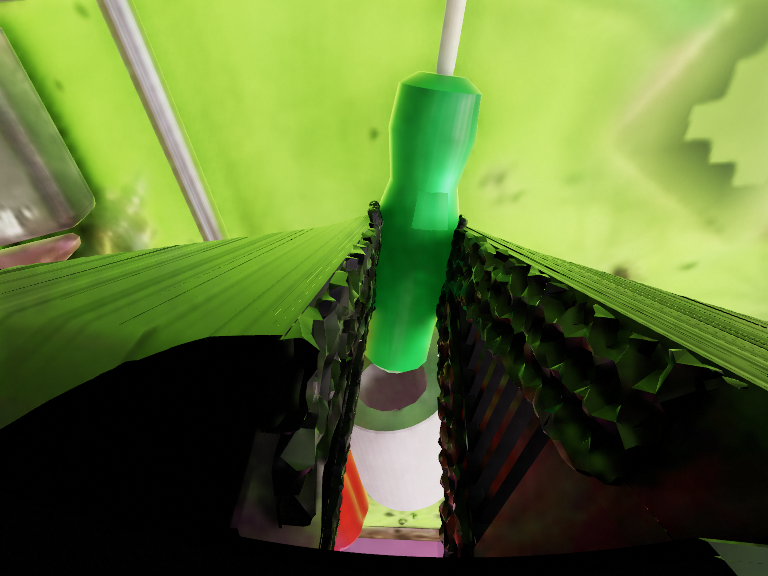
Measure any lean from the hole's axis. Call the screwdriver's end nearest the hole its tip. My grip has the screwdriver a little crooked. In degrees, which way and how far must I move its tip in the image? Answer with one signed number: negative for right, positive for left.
-15°

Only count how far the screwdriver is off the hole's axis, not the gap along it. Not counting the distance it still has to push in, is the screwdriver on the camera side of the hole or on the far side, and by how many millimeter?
On the far side, 6.1 mm.

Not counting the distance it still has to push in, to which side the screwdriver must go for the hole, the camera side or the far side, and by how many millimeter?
To the camera side, 6.1 mm.

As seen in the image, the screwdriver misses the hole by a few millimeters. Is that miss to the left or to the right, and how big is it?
To the right, 1.7 mm

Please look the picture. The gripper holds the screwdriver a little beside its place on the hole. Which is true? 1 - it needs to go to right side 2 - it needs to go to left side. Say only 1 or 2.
2

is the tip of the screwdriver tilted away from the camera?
yes
